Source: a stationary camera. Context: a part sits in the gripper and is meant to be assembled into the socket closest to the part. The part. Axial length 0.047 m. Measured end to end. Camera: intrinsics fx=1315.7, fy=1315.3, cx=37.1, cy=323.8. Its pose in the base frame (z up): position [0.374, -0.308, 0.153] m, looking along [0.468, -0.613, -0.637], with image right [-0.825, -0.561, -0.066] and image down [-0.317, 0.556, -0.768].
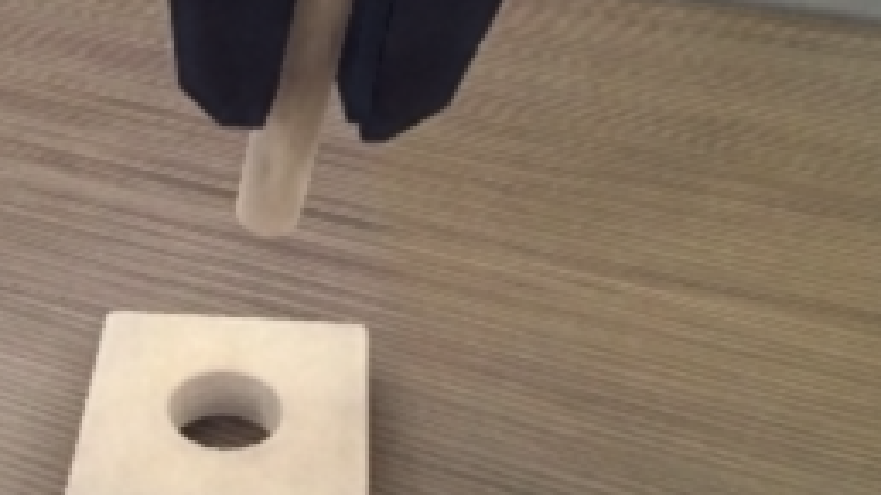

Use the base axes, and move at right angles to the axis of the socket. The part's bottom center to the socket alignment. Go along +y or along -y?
+y

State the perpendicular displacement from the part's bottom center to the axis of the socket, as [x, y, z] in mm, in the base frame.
[1.9, 7.1, 0.0]

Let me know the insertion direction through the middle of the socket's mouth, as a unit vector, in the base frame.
[0.00, 0.00, -1.00]

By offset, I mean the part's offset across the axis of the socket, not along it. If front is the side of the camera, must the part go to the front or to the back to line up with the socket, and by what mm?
To the front, 5.5 mm.

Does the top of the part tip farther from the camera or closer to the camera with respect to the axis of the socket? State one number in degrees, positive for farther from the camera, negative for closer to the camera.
-11

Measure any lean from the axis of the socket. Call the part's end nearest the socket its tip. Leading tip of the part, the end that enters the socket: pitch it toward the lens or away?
Toward the lens

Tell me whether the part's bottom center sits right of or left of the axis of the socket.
right

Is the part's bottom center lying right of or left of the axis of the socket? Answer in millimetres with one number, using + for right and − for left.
4.8

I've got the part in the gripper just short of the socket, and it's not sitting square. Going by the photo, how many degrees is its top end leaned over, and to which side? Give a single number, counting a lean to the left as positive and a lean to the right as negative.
-7°

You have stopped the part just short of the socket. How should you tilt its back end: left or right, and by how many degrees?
Left, 7°

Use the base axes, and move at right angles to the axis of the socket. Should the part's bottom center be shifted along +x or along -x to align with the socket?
+x
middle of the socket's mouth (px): [225, 406]
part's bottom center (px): [266, 216]
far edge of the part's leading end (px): [268, 194]
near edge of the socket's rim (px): [223, 447]
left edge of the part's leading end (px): [234, 212]
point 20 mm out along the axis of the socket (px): [228, 306]
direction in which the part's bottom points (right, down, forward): [-0.02, 0.62, 0.78]

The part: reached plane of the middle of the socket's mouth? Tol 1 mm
no
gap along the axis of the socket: 32.2 mm
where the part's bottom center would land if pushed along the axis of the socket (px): [257, 384]
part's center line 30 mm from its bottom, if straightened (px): [277, 22]
